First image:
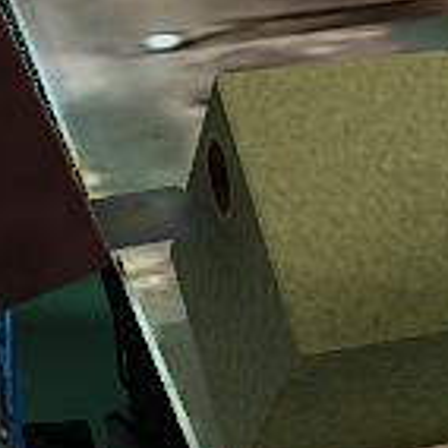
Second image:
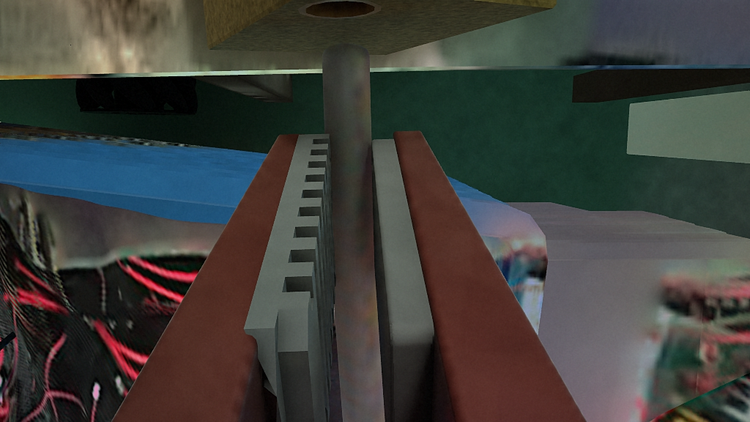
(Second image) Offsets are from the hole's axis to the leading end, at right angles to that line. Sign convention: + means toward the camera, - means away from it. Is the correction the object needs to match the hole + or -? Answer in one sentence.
The correction is +.
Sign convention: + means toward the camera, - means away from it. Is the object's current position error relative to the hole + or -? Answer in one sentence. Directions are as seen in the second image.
The error is -.
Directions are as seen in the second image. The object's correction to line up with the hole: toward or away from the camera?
Toward
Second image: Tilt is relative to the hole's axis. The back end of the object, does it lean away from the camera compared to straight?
Yes
